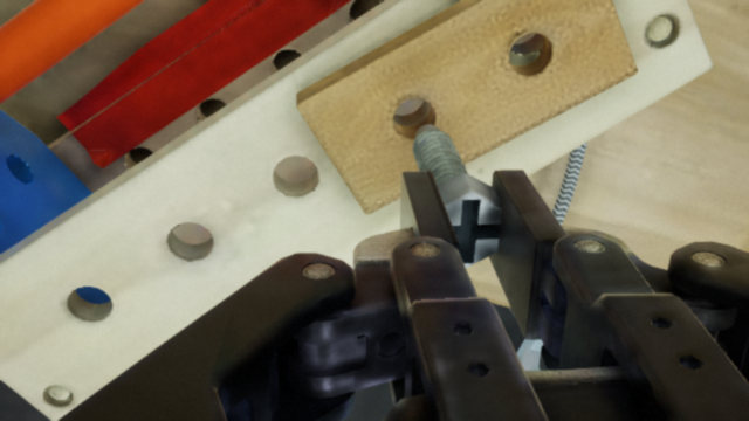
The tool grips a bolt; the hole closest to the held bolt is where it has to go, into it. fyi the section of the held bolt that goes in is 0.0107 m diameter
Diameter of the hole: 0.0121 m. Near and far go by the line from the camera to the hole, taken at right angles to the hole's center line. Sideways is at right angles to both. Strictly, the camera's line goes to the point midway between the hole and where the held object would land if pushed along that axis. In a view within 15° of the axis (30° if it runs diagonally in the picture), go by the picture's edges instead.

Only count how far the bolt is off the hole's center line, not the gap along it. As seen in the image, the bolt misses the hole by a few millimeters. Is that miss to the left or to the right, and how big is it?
To the right, 1.6 mm

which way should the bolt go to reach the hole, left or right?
left

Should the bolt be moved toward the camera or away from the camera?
toward the camera

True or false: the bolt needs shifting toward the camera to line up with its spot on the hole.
True

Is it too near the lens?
No
